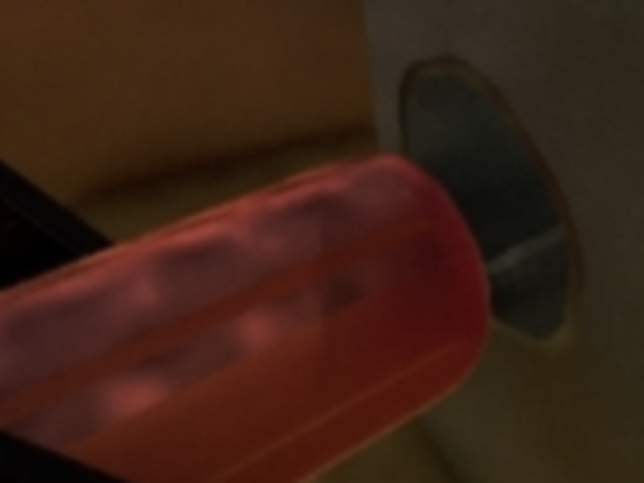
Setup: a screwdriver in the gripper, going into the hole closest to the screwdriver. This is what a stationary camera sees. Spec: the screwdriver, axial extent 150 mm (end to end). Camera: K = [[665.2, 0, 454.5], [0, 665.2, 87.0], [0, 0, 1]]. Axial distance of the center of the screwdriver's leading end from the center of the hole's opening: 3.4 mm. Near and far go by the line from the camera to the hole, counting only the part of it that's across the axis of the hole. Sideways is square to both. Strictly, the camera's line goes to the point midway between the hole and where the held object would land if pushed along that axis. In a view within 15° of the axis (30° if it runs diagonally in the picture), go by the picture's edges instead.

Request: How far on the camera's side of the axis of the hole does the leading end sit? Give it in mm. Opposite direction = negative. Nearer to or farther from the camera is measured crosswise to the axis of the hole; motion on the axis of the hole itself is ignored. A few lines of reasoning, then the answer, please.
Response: Leading end at (453, 241), hole at (475, 205)
Gap along the axis ≈ 3.4 mm
Pushed straight in, it lands at (477, 230)
Its miss has a component of 9.3 px farther from the camera
Scale that way ≈ 3.37 px/mm
Offset = 9.3 / 3.37 = 2.8 mm
Answer: -2.8
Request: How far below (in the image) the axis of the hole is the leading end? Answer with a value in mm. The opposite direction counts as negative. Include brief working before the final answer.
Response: Leading end at (453, 241), hole at (475, 205)
Gap along the axis ≈ 3.4 mm
Pushed straight in, it lands at (477, 230)
Its miss has a component of 23.3 px down in the image
Scale that way ≈ 8.3 px/mm
Offset = 23.3 / 8.3 = 2.8 mm
Answer: +2.8
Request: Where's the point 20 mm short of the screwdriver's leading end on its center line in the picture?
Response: (298, 318)
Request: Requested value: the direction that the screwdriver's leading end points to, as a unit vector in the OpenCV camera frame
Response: [0.84, -0.31, 0.43]
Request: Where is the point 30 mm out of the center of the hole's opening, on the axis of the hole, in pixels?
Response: (230, 320)
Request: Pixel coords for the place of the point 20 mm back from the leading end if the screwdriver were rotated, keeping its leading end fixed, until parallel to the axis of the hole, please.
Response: (299, 318)
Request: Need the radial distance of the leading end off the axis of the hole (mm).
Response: 3.9
